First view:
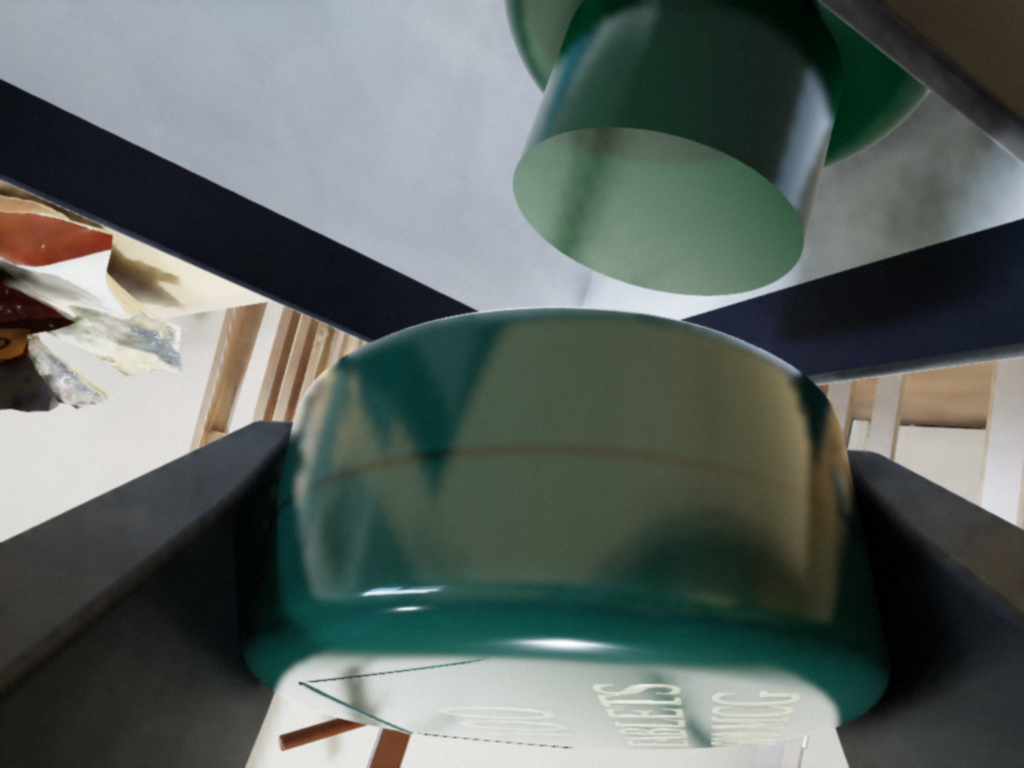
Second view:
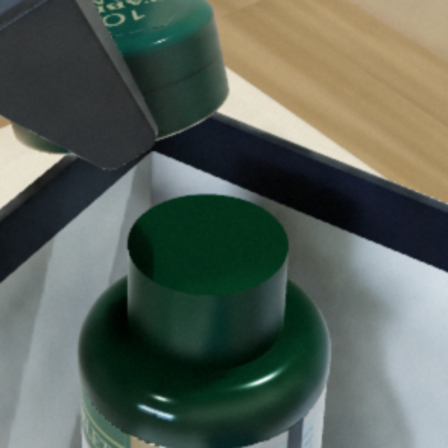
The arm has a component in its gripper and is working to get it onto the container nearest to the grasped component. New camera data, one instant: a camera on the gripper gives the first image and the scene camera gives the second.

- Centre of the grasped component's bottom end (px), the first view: x=561, y=458
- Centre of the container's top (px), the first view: x=651, y=224
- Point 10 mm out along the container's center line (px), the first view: x=625, y=307
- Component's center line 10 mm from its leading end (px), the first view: x=558, y=589
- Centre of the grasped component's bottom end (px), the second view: x=123, y=113
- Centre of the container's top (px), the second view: x=208, y=242
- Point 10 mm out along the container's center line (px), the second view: x=209, y=202
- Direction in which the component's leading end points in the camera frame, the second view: [0.15, 0.91, 0.39]
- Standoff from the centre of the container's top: 30.5 mm
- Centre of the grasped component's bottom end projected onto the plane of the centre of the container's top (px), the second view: x=124, y=241
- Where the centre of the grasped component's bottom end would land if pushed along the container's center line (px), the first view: x=666, y=129

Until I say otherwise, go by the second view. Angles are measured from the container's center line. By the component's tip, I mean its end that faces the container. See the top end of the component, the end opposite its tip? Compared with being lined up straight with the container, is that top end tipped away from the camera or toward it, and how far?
Away from the camera, 17 degrees.

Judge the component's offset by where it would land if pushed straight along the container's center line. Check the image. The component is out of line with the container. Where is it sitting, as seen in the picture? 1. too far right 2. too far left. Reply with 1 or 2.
2

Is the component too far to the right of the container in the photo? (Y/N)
N

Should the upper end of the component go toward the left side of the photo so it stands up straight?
No

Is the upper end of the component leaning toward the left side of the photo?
Yes
